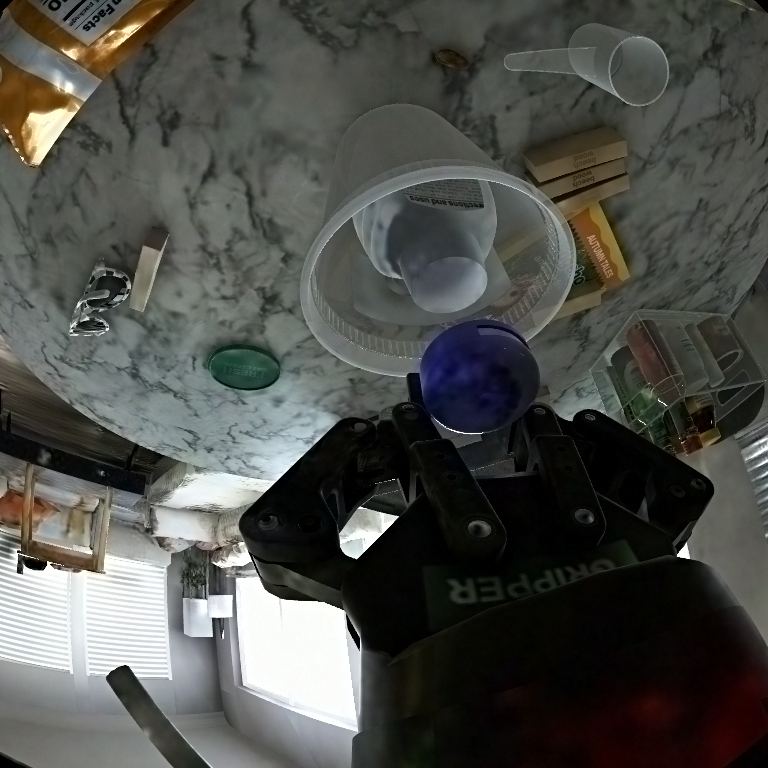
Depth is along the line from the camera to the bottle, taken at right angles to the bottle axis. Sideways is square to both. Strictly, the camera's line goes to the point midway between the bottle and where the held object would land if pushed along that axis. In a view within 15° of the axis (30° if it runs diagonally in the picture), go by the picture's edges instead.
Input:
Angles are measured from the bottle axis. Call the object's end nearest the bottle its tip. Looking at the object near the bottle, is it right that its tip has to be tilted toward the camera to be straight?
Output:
Yes
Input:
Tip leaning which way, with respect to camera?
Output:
Away from the camera.
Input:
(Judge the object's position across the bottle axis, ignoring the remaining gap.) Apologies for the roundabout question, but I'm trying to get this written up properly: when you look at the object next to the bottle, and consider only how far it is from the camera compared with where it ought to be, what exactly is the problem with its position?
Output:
It's too far from the camera
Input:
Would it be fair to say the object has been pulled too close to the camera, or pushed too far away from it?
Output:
pushed
